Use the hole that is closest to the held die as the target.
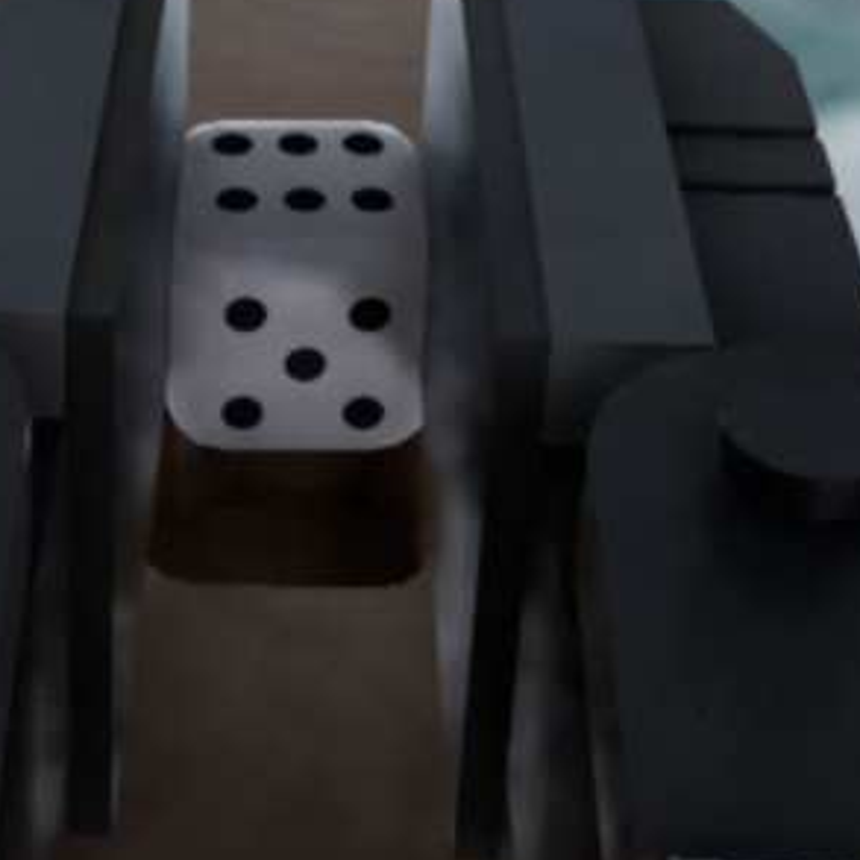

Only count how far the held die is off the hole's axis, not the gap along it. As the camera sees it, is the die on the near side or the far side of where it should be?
the near side
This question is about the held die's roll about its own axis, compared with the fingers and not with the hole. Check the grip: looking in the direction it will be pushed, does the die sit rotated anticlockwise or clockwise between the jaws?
It sits rotated anticlockwise between the jaws.
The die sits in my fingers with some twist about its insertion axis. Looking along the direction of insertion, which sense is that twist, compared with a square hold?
Counterclockwise
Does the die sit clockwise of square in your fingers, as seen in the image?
No
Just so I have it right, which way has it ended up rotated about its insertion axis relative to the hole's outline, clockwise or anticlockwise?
Anticlockwise
